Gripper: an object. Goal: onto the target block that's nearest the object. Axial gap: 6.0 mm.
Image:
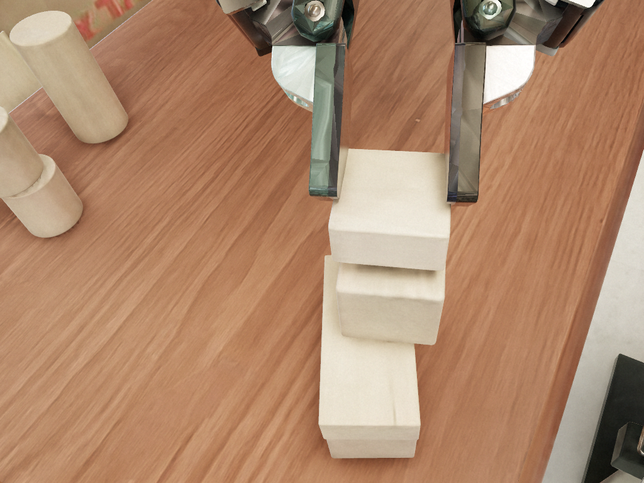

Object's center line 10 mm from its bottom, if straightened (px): [392, 201]
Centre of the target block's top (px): [393, 248]
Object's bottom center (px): [391, 224]
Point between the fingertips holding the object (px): [392, 202]
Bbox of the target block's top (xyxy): [334, 204, 447, 299]

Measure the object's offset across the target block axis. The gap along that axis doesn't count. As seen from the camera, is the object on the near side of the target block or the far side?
far

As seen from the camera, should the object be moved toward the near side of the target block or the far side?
near
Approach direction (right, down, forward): [0.10, 0.60, 0.80]
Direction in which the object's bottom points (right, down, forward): [0.09, 0.61, 0.79]
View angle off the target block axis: 36°
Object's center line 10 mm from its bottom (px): [392, 201]

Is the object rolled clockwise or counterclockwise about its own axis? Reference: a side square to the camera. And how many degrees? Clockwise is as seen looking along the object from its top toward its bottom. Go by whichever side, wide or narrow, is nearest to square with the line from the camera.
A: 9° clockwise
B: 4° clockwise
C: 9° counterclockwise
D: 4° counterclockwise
B

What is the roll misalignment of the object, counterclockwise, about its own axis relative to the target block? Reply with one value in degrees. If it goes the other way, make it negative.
-1
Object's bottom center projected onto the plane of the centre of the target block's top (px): [391, 237]
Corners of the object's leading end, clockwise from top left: [346, 184], [447, 190], [444, 272], [331, 262]
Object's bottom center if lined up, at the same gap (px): [393, 235]
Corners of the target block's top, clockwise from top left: [348, 204], [447, 210], [445, 299], [334, 290]

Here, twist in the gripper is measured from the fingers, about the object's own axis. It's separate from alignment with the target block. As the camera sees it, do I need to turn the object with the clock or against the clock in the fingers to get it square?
against
